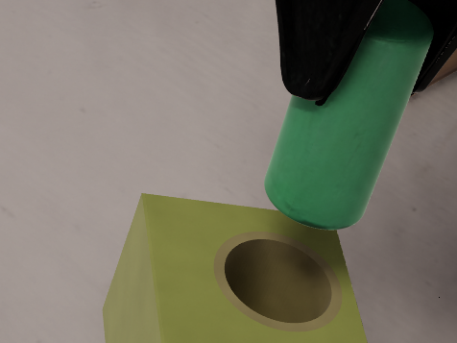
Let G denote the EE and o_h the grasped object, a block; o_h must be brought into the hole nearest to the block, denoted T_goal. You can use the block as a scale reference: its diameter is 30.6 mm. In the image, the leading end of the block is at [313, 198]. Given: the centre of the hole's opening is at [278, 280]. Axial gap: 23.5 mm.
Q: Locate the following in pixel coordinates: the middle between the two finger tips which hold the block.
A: [375, 93]
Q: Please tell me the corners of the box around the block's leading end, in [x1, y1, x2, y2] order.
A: [262, 166, 363, 232]
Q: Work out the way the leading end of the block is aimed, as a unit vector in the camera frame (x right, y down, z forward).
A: [-0.25, 0.77, 0.59]
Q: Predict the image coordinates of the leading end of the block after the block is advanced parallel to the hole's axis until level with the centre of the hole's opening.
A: [287, 255]
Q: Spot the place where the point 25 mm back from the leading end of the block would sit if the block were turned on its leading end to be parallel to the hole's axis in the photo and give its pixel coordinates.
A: [343, 132]
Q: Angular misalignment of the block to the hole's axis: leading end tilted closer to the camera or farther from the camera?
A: Closer
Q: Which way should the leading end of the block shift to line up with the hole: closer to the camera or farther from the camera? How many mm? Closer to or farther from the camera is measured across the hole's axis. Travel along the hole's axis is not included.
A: 11.7 mm closer
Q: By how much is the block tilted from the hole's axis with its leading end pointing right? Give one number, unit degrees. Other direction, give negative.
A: 3.8
